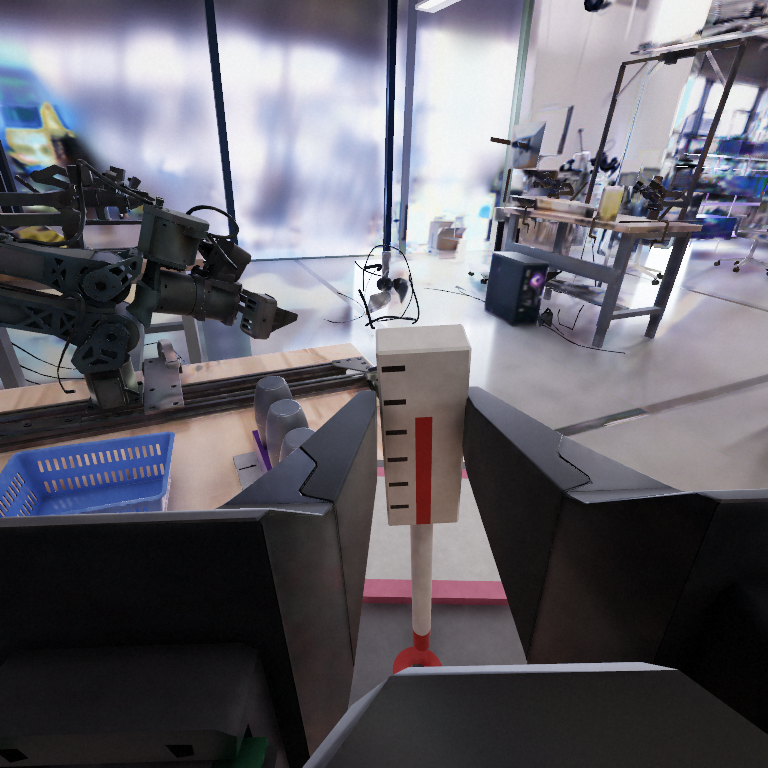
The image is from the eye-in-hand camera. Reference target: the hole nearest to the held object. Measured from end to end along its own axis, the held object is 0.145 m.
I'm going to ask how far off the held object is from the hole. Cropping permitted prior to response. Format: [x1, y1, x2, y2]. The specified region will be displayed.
[330, 590, 480, 740]
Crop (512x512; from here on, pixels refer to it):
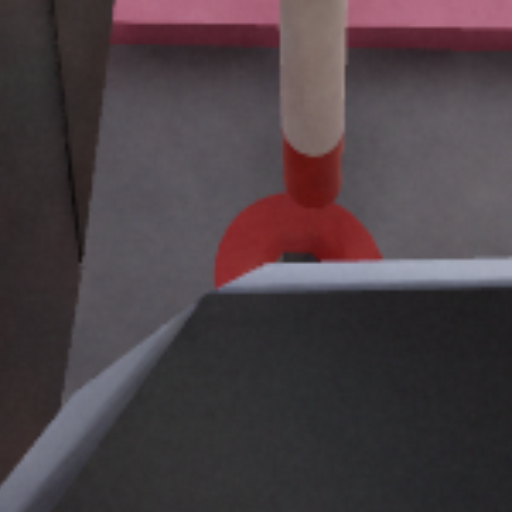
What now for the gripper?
Swing the held object's upper end 3° right and 9° away from the camera, pivoting on its lower end. Then guide it straight in.
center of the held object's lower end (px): (312, 192)
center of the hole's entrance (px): (301, 279)
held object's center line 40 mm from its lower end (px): (312, 15)
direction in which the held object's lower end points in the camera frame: [0.05, 0.81, 0.58]
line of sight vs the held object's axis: 23°
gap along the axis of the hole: 1.88 cm
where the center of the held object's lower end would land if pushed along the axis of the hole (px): (300, 282)
